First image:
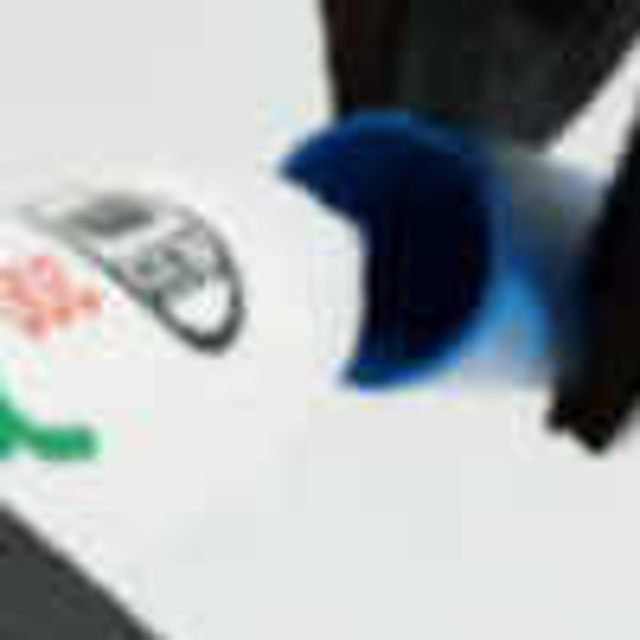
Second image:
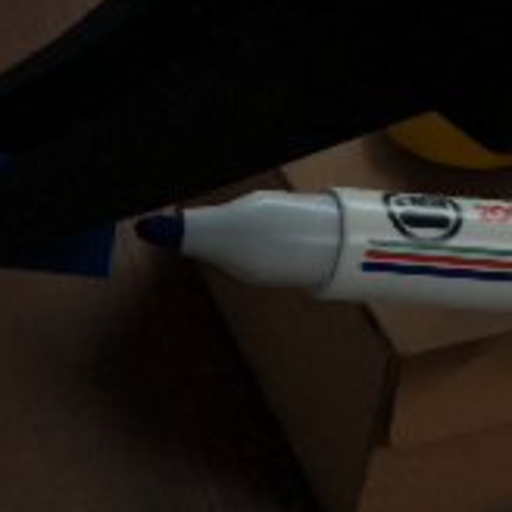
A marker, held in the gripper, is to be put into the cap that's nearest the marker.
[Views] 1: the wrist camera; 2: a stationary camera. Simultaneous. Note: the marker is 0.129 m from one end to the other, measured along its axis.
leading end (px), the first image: (346, 241)
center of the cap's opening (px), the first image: (376, 251)
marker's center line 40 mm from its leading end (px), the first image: (53, 386)
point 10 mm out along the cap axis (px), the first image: (308, 239)
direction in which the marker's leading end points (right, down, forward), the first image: [0.34, -0.23, 0.91]
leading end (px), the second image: (134, 227)
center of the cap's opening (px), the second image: (114, 221)
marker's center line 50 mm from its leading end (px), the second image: (462, 254)
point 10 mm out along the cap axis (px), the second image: (185, 228)
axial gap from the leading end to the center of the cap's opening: 3 mm
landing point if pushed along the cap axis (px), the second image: (113, 226)
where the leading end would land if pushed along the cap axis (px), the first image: (365, 244)

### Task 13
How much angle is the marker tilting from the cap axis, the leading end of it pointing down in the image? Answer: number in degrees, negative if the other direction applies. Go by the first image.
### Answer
-12

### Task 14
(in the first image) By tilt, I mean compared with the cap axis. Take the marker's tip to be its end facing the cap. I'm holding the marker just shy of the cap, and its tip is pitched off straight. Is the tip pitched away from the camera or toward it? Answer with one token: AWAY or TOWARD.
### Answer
AWAY

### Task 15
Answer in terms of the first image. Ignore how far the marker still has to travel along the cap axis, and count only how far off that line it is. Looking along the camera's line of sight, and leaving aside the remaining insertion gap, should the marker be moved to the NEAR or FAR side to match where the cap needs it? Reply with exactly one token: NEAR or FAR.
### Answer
NEAR

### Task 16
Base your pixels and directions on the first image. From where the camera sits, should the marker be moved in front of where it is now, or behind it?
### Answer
in front
